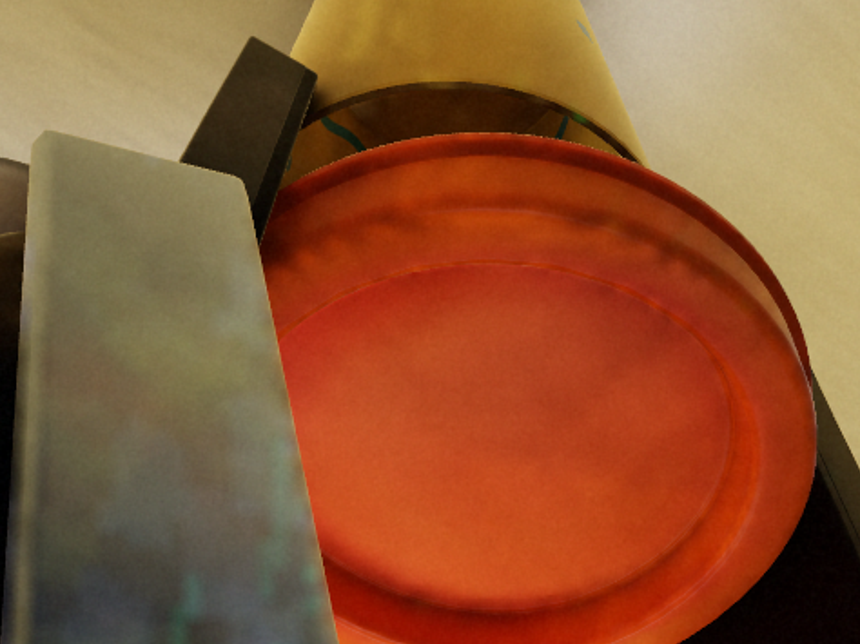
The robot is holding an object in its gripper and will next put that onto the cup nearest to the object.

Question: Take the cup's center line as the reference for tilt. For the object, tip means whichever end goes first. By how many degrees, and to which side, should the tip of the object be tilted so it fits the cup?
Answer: 3.2° to the left

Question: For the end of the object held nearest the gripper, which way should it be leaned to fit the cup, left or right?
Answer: right

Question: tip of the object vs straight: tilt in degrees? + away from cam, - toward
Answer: +4.8°

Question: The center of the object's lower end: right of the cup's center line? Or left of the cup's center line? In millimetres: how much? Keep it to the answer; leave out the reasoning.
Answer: right, 2 mm

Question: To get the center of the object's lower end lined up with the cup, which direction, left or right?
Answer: left

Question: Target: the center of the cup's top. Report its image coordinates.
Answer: (450, 290)

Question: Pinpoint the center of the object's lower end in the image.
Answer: (487, 416)

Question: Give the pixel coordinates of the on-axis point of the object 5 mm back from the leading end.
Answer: (489, 461)

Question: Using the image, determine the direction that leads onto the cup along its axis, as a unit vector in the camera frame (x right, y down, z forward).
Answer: [-0.08, -0.57, 0.82]

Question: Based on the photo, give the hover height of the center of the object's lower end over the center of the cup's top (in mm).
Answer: 16 mm

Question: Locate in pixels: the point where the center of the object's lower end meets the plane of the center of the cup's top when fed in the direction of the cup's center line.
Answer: (471, 288)
